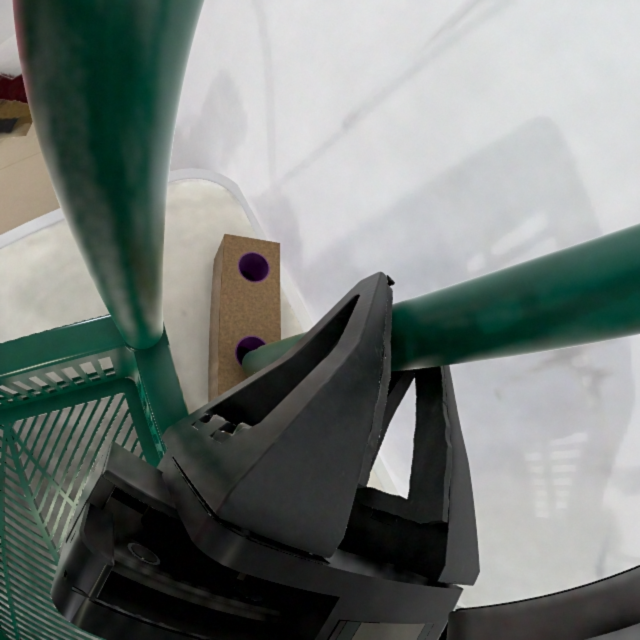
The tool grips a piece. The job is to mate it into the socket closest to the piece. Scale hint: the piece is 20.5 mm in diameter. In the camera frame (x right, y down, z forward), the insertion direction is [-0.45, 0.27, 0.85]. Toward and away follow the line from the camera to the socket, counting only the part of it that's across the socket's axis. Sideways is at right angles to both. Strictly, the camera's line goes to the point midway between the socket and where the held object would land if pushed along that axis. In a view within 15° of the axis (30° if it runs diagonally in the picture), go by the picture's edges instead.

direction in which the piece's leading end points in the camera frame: [-0.53, 0.19, 0.83]
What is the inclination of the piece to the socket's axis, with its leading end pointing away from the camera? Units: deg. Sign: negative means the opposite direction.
-1.7
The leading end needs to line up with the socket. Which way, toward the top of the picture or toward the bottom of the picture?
up
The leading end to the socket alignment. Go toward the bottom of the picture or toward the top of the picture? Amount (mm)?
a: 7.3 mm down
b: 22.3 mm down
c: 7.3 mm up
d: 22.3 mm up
c
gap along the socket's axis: 3.4 mm
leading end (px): [255, 365]
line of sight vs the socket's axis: 18.9 degrees
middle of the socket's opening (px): [252, 353]
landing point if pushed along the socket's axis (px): [254, 365]
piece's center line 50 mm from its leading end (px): [292, 358]
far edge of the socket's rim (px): [266, 345]
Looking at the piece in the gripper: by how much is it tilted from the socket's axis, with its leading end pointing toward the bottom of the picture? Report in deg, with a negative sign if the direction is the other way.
-6.0
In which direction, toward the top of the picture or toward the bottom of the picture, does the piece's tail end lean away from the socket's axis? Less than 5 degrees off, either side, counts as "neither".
down
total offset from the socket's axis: 8.0 mm
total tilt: 6.3 degrees
